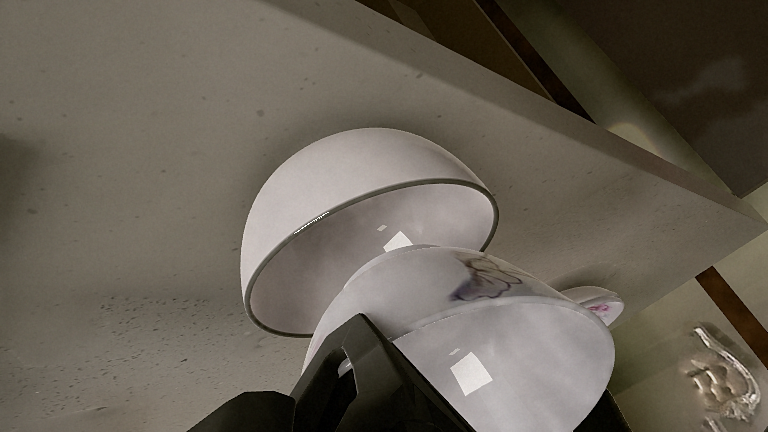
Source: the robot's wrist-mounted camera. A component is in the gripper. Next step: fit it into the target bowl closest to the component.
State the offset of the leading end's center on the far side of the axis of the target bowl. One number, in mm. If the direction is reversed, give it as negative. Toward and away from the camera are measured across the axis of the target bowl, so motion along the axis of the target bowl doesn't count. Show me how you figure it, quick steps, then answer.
Leading end at [404, 297], target bowl at [379, 270]
Gap along the axis ≈ 12.5 mm
Pushed straight in, it lands at [393, 272]
Its miss has a component of 7.4 px further from the camera
Scale that way ≈ 1.03 px/mm
Offset = 7.4 / 1.03 = 7.2 mm
Final answer: 7.2
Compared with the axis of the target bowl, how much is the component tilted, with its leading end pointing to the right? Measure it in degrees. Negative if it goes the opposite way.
1
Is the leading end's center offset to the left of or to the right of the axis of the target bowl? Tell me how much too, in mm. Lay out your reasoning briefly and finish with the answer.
Leading end at [404, 297], target bowl at [379, 270]
Gap along the axis ≈ 12.5 mm
Pushed straight in, it lands at [393, 272]
Its miss has a component of 12.1 px to the right
Scale that way ≈ 2.39 px/mm
Offset = 12.1 / 2.39 = 5.1 mm
Final answer: 5.1 mm right
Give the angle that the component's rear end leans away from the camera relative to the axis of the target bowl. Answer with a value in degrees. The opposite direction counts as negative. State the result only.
-18
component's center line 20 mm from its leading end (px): [420, 334]
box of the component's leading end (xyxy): [336, 243, 469, 344]
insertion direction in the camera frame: [-0.37, -0.78, 0.51]
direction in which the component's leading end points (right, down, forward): [-0.28, -0.60, 0.75]
